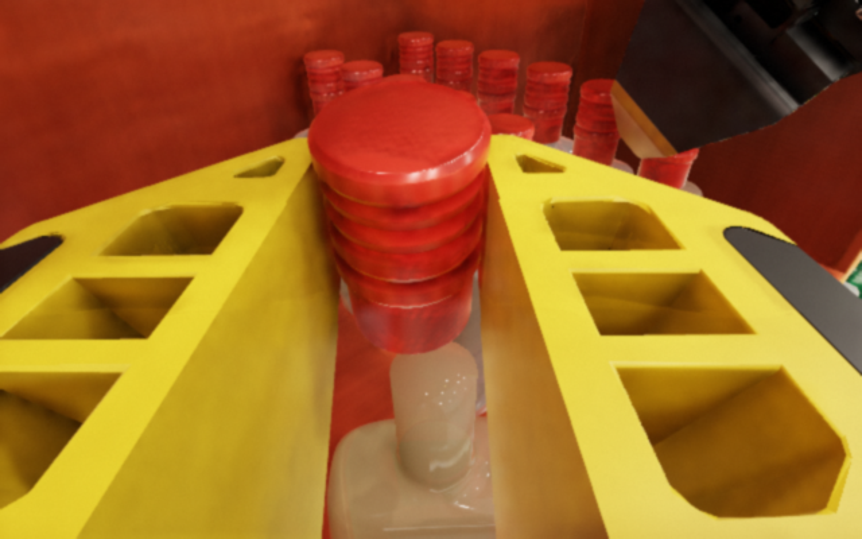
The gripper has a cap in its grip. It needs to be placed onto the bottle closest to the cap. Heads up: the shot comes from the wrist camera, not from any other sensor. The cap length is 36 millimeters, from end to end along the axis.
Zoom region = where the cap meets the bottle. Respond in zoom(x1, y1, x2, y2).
zoom(170, 10, 670, 510)
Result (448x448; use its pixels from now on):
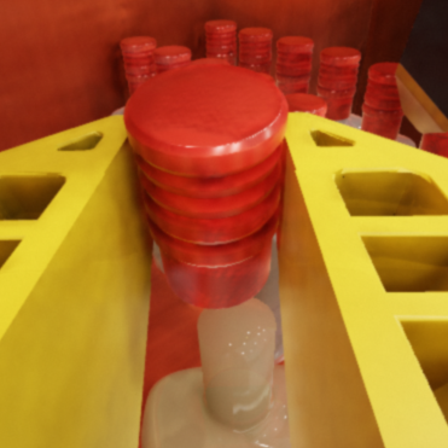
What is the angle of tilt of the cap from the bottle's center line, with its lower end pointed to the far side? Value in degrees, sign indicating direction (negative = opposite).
10
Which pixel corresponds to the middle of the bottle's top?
[236, 323]
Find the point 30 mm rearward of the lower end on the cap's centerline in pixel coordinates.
[208, 140]
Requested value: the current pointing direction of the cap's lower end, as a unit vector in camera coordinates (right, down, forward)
[0.02, 0.67, 0.74]
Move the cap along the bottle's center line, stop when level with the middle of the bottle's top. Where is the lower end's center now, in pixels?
[221, 333]
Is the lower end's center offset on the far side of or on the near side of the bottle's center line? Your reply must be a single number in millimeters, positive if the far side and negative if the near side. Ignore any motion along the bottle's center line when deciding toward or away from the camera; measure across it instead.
-2.7
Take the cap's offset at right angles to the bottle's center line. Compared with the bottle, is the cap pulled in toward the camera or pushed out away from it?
Pulled in
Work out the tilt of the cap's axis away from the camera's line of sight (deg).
38°
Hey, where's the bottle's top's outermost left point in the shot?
[196, 325]
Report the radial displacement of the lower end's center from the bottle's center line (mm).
4.5 mm
